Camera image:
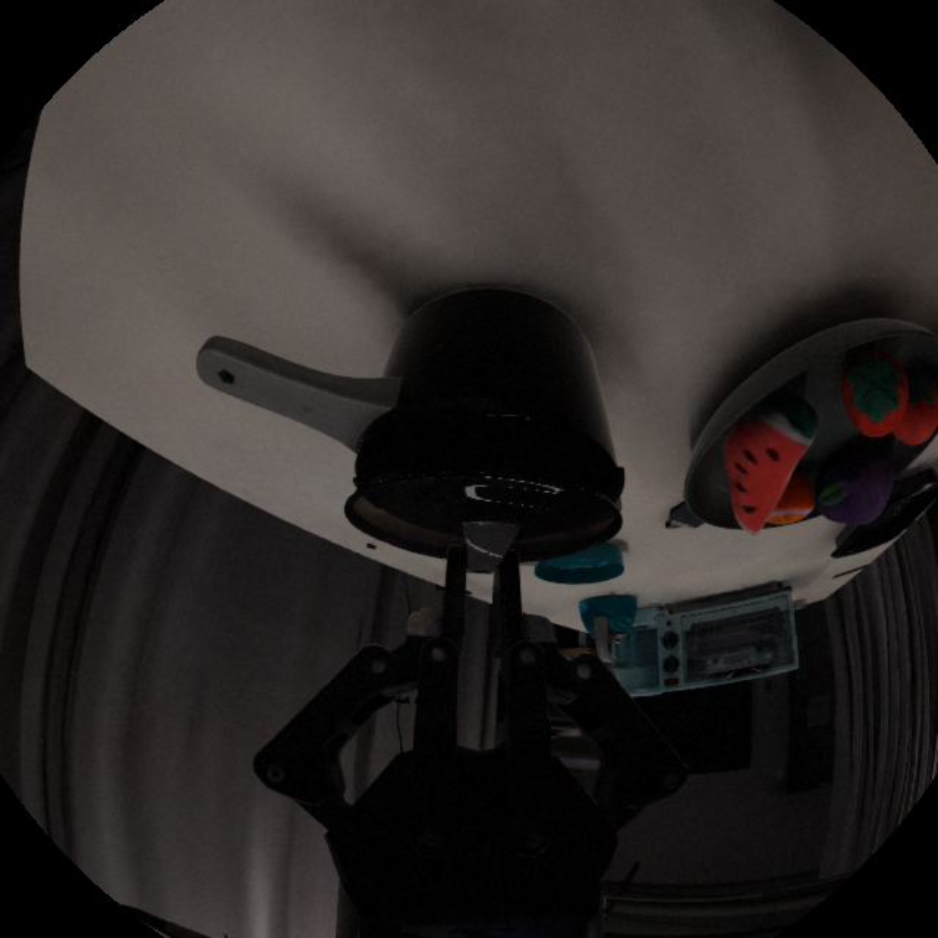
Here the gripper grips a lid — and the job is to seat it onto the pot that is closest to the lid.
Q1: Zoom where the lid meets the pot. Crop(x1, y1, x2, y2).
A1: crop(230, 260, 740, 770)
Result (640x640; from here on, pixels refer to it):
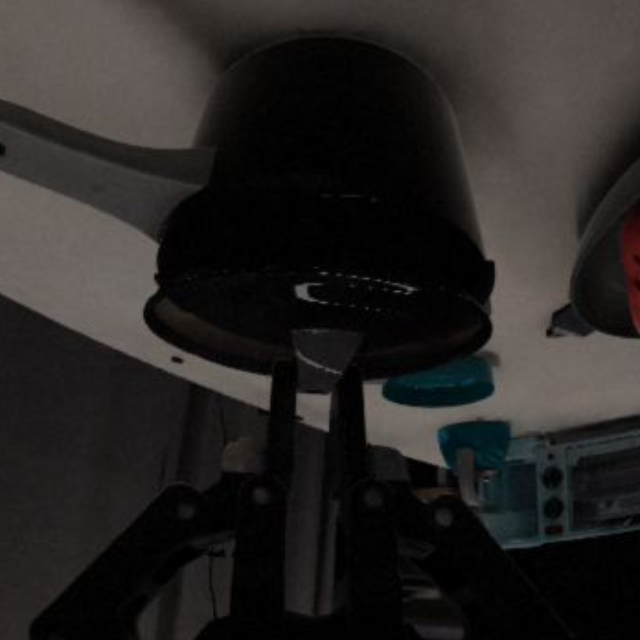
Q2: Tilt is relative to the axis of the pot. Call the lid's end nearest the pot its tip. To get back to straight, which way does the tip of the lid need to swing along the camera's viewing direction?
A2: Away from the camera
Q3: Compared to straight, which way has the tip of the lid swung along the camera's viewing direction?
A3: Toward the camera
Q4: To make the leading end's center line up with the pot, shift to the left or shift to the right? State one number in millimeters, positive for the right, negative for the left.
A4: 0.5
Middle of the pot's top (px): (321, 294)
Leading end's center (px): (317, 328)
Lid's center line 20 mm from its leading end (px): (314, 387)
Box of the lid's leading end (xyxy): [153, 256, 483, 365]
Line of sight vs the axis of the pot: 63.0 degrees
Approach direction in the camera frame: [0.07, -0.86, 0.51]
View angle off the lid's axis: 72.5 degrees
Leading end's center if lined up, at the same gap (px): (319, 328)
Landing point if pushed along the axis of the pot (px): (319, 293)
